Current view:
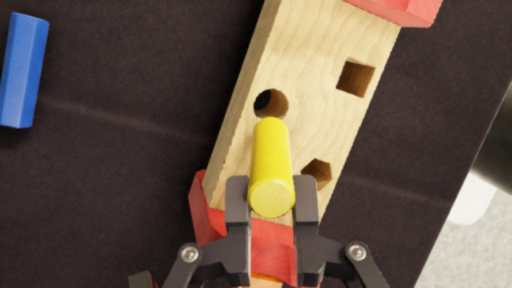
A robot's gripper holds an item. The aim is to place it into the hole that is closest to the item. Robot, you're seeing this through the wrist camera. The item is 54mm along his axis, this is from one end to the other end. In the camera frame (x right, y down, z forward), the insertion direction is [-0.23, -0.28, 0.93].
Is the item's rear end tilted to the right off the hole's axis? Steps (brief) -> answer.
Leading end at (270, 132)
50 mm back along its center line: (271, 193)
If it were straight, that would be at (310, 171)
The difference has a component of 36.9 px to the left
At about 2.9 px/mm, that's 36.9 / 2.9 = 12.7 mm
Its rear end leans asin(12.7 / 50) = 15° that way, so its leading end points to the right
So: No

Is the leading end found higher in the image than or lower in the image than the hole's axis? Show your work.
Leading end at (270, 132), hole at (271, 106)
Gap along the axis ≈ 6.5 mm
Pushed straight in, it lands at (266, 128)
Its miss has a component of 21.7 px toward the bottom of the picture
Scale that way ≈ 2.15 px/mm
Offset = 21.7 / 2.15 = 10.1 mm
So: Lower

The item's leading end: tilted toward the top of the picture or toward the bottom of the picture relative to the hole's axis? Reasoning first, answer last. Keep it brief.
Leading end at (270, 132)
50 mm back along its center line: (271, 193)
If it were straight, that would be at (310, 171)
The difference has a component of 21.6 px toward the bottom of the picture
At about 2.81 px/mm, that's 21.6 / 2.81 = 7.7 mm
Its rear end leans asin(7.7 / 50) = 9° that way, so its leading end points toward the top of the picture
So: Up

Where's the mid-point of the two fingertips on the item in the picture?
(271, 190)

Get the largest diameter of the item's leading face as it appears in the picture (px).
35

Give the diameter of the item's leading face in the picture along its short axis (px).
32

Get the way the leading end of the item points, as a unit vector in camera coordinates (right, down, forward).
[0.03, -0.43, 0.90]
